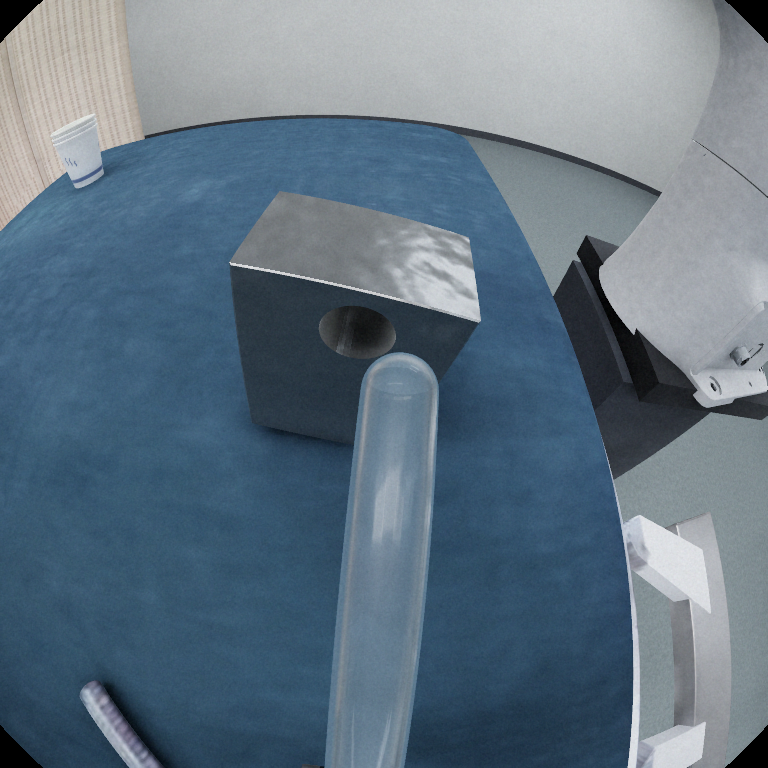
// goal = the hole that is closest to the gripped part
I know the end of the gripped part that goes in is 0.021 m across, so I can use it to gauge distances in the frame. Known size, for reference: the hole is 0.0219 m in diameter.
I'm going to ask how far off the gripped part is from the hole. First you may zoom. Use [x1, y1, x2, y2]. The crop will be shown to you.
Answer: [220, 230, 610, 620]
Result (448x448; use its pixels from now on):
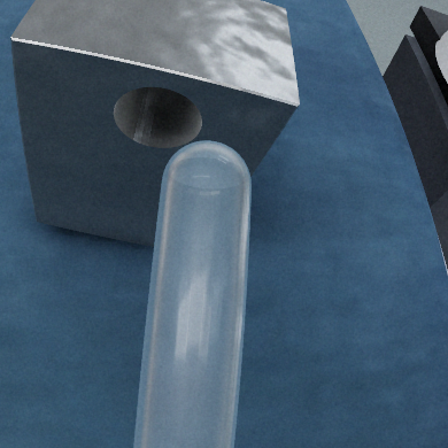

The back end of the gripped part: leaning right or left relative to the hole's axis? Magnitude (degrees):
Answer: right, 1°

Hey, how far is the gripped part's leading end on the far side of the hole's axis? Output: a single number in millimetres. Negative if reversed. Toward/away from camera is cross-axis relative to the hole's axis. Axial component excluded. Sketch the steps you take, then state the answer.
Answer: Leading end at (209, 145), hole at (157, 119)
Gap along the axis ≈ 3.7 mm
Pushed straight in, it lands at (210, 134)
Its miss has a component of 6.9 px away from the camera
Scale that way ≈ 2.67 px/mm
Offset = 6.9 / 2.67 = 2.6 mm
Final answer: 2.6

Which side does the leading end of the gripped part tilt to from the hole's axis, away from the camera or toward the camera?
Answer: toward
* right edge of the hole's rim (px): (201, 125)
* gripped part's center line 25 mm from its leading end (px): (201, 246)
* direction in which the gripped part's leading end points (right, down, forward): [0.09, -0.92, 0.38]
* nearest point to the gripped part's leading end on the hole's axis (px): (155, 131)
